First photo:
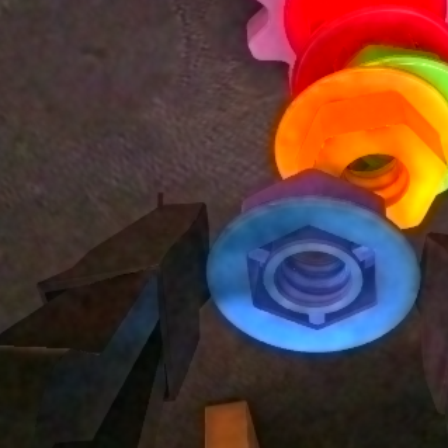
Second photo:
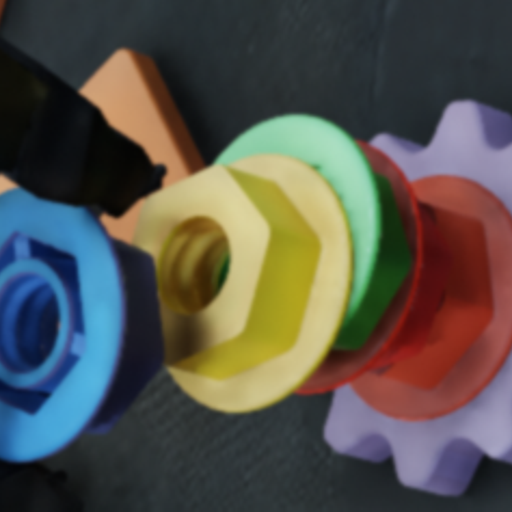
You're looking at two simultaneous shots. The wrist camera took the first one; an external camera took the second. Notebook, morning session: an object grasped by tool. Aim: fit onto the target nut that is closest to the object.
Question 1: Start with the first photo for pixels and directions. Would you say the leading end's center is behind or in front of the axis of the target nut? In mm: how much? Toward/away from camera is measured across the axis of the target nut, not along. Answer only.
1.8 mm in front
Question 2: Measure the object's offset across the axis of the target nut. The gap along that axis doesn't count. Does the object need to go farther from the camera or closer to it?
Farther from the camera, by 1.8 mm.
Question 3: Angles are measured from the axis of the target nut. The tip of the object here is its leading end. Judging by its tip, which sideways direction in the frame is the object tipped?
Right
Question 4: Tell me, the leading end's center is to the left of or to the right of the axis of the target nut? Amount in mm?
11.4 mm left
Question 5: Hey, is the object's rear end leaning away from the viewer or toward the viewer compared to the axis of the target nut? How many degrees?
0.3° away
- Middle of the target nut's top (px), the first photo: (374, 184)
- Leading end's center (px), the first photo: (315, 229)
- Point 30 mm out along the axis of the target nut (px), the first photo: (397, 300)
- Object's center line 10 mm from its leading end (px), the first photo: (313, 270)
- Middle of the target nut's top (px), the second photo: (192, 264)
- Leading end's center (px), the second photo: (94, 329)
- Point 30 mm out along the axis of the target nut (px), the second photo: (28, 216)
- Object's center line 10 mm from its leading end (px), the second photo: (36, 323)
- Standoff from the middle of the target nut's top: 11.9 mm
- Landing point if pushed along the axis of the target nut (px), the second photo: (158, 347)
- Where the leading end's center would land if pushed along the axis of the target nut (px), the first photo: (310, 186)
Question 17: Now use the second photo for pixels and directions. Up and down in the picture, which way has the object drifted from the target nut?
Down
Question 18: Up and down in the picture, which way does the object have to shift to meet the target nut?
Up
